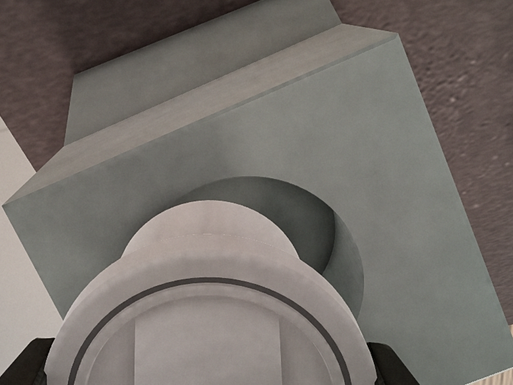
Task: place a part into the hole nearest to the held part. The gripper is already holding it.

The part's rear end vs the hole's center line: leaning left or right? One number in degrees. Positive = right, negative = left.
0

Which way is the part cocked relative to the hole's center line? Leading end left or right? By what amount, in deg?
0°

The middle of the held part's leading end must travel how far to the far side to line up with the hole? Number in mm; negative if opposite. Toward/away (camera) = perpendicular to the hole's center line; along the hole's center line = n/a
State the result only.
8.2

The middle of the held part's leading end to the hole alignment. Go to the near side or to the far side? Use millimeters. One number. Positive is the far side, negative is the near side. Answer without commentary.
8.2

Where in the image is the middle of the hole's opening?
(247, 287)

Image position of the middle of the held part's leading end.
(210, 289)

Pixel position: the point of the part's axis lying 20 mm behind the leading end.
(209, 342)

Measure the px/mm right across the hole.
4.2

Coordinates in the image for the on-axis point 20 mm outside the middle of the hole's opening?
(253, 332)

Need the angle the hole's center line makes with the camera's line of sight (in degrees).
26°

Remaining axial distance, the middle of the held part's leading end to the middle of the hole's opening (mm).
16.9 mm

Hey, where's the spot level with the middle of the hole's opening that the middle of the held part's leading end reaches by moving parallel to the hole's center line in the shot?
(210, 256)
